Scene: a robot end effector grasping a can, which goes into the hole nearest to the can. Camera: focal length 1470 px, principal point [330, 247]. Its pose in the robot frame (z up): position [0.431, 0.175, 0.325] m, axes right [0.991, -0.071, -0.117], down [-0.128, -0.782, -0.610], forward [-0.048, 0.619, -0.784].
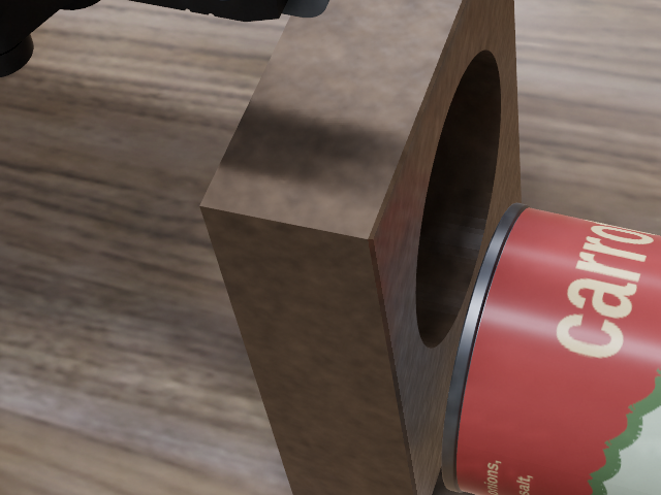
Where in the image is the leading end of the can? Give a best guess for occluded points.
[484, 345]
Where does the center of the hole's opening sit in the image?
[461, 200]
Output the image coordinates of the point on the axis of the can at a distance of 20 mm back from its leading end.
[571, 367]
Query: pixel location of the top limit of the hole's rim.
[491, 52]
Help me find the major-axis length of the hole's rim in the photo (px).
303
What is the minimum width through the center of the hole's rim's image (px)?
64
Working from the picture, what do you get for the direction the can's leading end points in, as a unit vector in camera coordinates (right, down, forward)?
[-0.94, -0.22, 0.27]
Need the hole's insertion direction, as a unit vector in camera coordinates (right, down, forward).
[-0.94, -0.19, 0.29]
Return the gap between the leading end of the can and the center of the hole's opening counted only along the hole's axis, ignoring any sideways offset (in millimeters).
10.5
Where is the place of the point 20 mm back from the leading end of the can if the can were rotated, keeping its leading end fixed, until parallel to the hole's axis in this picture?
[571, 364]
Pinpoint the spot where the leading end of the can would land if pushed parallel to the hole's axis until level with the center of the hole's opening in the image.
[439, 336]
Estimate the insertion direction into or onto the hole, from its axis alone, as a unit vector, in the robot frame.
[-0.92, 0.39, 0.00]
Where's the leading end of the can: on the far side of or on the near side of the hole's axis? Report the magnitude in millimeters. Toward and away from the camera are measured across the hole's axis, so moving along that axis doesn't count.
5.6 mm to the far side
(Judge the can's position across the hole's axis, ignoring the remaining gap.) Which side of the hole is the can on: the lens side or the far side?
the far side
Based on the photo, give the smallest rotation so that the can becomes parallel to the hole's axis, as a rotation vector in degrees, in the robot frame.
[-1, -1, 1]
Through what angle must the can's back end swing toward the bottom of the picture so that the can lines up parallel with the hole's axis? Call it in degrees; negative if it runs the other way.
-1.5
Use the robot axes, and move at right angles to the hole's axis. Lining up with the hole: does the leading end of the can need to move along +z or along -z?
+z
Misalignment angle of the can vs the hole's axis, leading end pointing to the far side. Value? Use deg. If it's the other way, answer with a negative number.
-0.9
